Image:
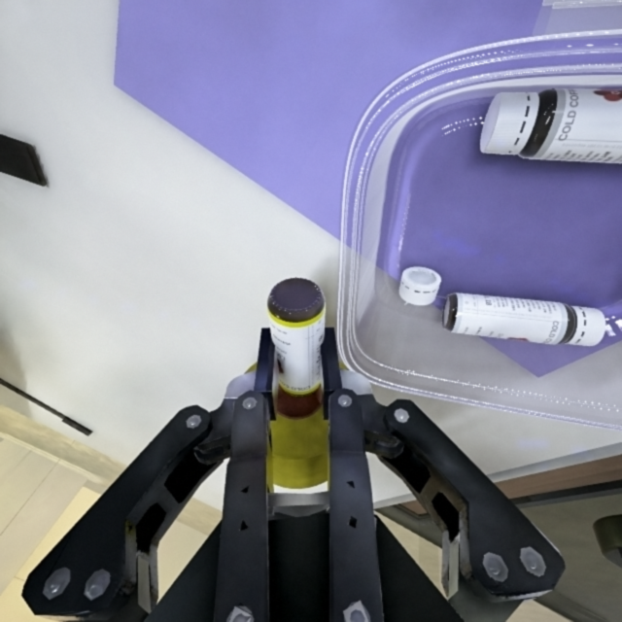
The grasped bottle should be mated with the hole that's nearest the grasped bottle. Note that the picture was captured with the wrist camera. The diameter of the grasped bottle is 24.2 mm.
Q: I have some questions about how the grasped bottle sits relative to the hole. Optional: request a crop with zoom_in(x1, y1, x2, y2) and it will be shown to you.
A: zoom_in(190, 210, 450, 470)
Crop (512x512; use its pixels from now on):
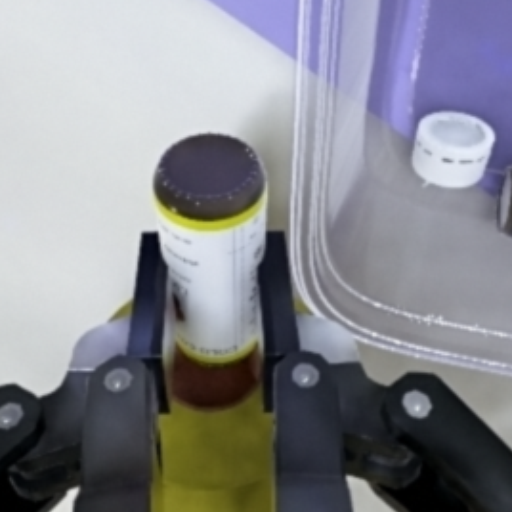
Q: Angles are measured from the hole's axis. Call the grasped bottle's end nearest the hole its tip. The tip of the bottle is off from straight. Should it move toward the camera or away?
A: toward
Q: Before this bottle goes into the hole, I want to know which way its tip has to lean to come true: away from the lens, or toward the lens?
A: Toward the lens
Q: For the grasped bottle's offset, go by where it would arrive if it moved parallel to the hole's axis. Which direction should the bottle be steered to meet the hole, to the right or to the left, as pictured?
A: It should be steered to the left.
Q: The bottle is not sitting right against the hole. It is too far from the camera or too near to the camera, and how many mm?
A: Too near to the camera, by 2.3 mm.
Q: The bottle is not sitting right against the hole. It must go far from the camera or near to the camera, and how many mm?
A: Far from the camera, by 2.3 mm.
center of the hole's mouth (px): [211, 363]
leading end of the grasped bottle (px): [218, 344]
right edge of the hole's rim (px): [260, 360]
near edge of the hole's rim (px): [213, 407]
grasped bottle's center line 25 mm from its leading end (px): [215, 293]
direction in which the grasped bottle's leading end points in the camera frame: [0.00, 0.69, 0.72]
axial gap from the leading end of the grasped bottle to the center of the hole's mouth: 12.1 mm
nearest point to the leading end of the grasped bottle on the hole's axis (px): [209, 338]
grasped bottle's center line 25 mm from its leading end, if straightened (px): [215, 285]
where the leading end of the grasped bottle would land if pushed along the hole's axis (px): [219, 369]
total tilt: 6 degrees
